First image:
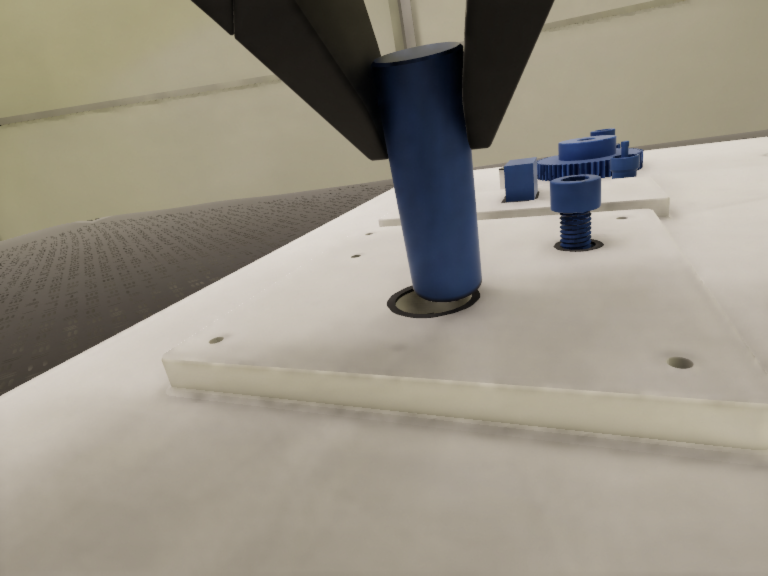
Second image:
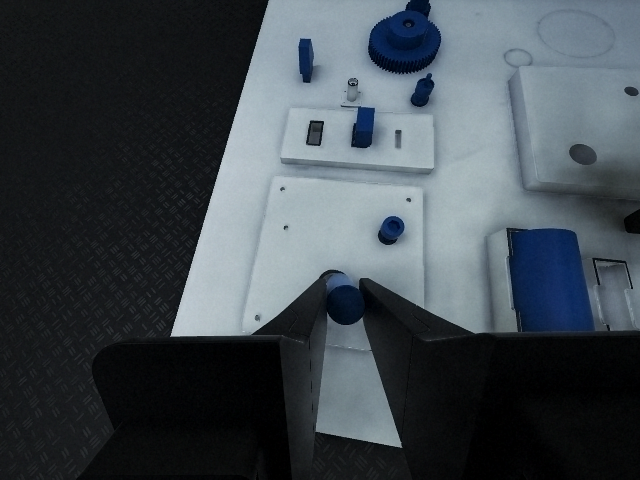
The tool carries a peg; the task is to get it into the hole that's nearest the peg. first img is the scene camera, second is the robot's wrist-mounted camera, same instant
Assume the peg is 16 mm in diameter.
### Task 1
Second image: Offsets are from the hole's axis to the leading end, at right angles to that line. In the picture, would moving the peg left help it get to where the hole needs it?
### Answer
Yes

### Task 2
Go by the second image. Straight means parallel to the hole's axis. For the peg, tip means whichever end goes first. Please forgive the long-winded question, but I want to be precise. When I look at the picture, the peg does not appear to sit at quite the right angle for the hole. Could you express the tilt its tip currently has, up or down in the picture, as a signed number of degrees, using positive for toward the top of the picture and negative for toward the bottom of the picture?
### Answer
+14°

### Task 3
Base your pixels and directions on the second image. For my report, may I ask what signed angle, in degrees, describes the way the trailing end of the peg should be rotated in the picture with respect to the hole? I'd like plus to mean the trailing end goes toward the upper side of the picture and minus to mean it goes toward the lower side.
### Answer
+14°

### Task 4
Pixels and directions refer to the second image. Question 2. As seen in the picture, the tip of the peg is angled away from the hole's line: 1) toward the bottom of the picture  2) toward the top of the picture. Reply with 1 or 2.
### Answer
2
